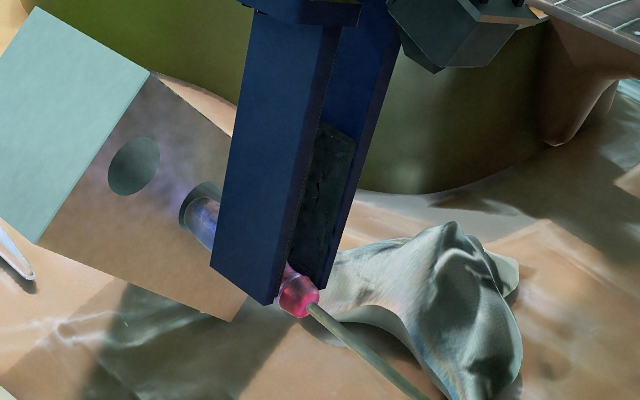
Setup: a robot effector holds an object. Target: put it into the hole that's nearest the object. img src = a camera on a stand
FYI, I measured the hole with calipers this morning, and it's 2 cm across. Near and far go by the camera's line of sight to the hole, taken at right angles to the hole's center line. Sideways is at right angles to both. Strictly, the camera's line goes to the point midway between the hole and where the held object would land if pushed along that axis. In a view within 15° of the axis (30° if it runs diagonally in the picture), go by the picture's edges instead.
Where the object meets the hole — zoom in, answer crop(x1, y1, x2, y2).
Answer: crop(110, 160, 220, 270)
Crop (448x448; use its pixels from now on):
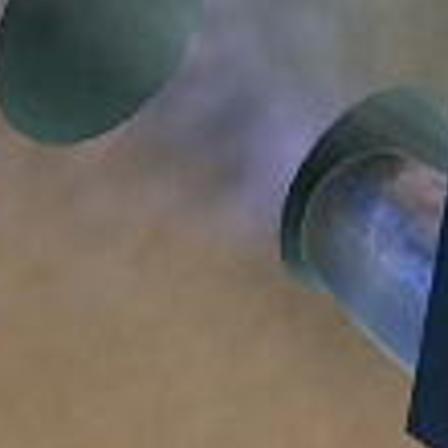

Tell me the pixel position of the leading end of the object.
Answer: (349,202)

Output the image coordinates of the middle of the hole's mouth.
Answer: (368,190)

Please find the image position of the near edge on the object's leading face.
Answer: (311,177)

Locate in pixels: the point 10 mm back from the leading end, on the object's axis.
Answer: (424,265)

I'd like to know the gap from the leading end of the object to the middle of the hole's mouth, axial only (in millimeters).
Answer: 3.1 mm

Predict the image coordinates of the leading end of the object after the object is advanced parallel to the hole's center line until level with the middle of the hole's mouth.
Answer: (325,186)

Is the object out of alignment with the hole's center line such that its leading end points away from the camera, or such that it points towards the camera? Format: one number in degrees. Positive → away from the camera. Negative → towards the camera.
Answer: 1

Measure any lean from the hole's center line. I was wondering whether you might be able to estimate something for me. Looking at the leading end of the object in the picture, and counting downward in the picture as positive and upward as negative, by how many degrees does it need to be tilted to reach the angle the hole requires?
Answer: +5°

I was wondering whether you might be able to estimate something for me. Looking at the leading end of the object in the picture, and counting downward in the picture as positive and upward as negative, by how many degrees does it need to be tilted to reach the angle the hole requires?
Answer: +5°

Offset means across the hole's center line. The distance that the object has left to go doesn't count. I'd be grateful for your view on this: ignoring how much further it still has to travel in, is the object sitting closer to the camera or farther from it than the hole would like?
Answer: closer

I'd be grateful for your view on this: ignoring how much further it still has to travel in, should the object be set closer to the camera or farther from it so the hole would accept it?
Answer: farther
